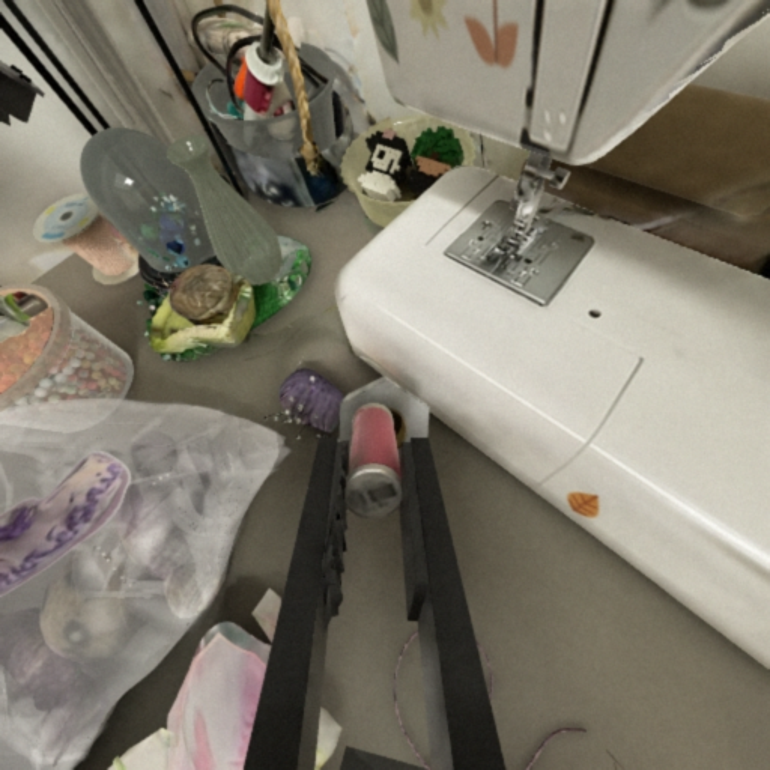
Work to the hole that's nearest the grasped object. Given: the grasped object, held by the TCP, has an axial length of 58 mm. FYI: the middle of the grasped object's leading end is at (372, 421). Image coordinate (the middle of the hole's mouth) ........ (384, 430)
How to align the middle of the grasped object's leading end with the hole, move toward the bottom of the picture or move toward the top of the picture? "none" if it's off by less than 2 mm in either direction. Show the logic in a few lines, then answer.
Leading end at (372, 421), hole at (384, 430)
Gap along the axis ≈ 3.1 mm
Pushed straight in, it lands at (372, 420)
Its miss has a component of 10.3 px toward the top of the picture
Scale that way ≈ 1.89 px/mm
Offset = 10.3 / 1.89 = 5.4 mm
Answer: Down
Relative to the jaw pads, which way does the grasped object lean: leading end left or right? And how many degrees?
0°
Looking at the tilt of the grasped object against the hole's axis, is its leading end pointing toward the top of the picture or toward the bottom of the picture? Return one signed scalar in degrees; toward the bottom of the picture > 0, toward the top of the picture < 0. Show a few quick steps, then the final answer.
Leading end at (372, 421)
50 mm back along its center line: (373, 482)
If it were straight, that would be at (371, 449)
The difference has a component of 34.6 px toward the bottom of the picture
At about 2.75 px/mm, that's 34.6 / 2.75 = 12.6 mm
Its back end leans asin(12.6 / 50) = 15° that way, so its leading end points toward the top of the picture
Answer: -15
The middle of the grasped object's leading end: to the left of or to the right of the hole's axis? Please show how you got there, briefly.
Leading end at (372, 421), hole at (384, 430)
Gap along the axis ≈ 3.1 mm
Pushed straight in, it lands at (372, 420)
Its miss has a component of 11.2 px left
Scale that way ≈ 1.91 px/mm
Offset = 11.2 / 1.91 = 5.9 mm
Answer: Left
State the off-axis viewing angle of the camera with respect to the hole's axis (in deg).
13°
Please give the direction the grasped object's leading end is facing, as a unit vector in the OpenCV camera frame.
[-0.04, -0.33, 0.94]
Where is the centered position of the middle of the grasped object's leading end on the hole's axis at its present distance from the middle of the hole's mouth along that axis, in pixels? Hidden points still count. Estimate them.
(384, 432)
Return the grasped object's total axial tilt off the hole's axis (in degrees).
15°
